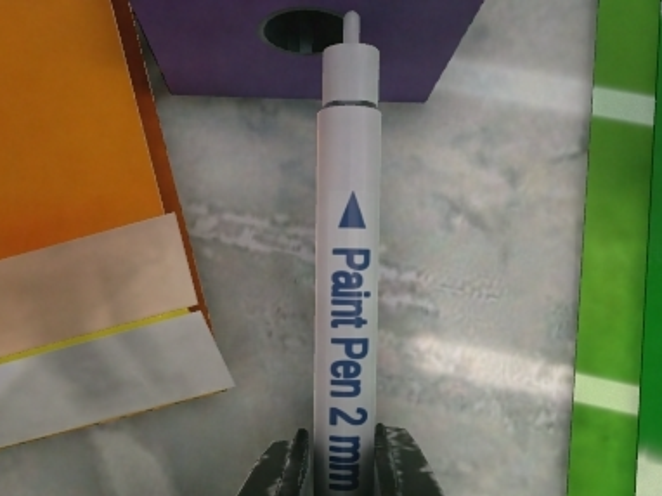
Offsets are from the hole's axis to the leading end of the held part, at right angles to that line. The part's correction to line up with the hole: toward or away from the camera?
Away

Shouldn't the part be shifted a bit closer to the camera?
No

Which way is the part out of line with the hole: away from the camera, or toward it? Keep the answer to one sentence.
It is out of line toward the camera.

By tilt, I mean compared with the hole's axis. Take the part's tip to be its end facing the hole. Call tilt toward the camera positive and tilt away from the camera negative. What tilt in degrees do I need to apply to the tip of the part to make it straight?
-7°

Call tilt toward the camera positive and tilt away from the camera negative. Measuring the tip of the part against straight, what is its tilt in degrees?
+7°

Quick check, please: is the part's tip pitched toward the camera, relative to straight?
Yes

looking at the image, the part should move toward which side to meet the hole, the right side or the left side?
the left side

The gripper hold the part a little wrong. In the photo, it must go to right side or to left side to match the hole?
Left side
